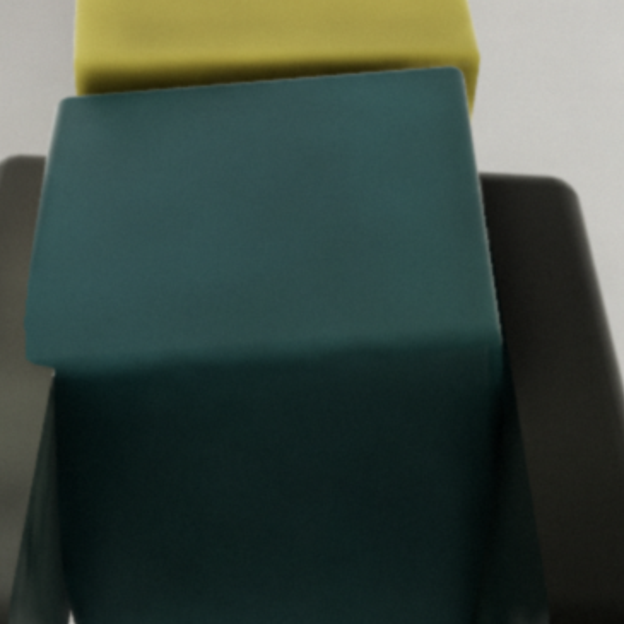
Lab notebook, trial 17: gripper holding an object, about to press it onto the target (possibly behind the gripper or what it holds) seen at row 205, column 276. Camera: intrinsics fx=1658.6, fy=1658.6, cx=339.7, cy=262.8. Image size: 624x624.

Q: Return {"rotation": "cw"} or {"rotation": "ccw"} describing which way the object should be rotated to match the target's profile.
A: {"rotation": "cw"}
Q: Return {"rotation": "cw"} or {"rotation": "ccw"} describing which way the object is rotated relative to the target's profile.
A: {"rotation": "ccw"}
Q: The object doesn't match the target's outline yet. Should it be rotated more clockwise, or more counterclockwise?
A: It should be rotated more clockwise.
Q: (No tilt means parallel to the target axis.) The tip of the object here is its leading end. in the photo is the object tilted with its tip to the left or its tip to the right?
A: right
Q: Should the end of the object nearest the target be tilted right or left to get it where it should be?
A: left
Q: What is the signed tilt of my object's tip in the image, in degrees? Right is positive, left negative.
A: 4°
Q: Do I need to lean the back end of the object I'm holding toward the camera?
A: No.
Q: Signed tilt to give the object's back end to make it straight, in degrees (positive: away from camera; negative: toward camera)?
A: +8°
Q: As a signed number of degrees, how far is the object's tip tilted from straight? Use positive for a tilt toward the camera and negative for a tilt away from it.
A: -8°
